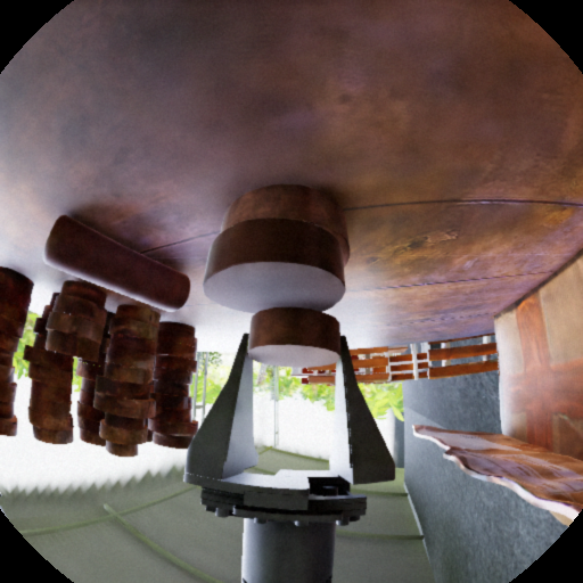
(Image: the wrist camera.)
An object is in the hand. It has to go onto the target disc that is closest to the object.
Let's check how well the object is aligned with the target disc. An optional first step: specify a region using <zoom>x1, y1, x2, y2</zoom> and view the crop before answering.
<zoom>170, 210, 450, 490</zoom>
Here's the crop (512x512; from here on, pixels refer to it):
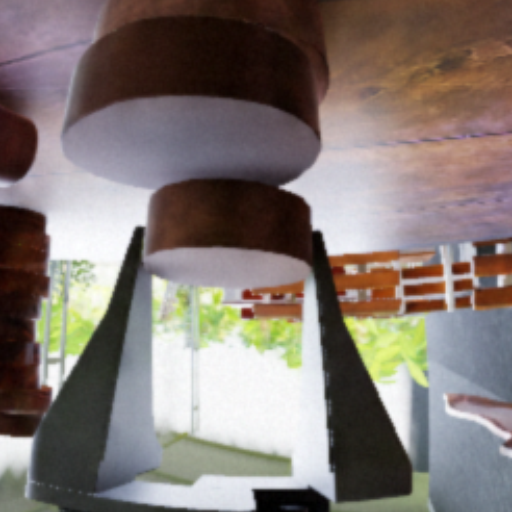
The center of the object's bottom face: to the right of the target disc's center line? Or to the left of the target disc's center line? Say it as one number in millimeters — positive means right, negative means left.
9.2
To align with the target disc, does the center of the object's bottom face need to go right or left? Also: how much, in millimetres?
Left, 9.2 mm
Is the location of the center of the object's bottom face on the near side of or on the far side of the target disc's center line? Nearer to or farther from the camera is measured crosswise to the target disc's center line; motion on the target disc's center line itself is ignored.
Far side
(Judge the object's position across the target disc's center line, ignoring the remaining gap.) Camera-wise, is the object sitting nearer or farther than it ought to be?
farther
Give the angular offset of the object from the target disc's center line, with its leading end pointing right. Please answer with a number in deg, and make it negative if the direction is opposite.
2
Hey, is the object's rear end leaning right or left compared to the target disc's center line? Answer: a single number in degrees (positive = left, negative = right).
2
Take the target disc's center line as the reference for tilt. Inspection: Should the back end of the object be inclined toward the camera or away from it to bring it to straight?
The back end should be inclined 6° away from the camera.
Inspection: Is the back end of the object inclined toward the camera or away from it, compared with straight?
The back end is inclined 6° toward the camera.
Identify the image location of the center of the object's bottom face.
[228, 214]
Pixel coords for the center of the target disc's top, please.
[195, 160]
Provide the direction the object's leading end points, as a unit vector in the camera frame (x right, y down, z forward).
[0.04, -0.89, 0.46]
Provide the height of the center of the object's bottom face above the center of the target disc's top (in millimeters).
5.3 mm
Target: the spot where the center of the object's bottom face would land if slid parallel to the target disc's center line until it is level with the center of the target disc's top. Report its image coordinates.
[228, 197]
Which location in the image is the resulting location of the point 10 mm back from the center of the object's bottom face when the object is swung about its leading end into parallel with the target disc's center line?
[228, 245]
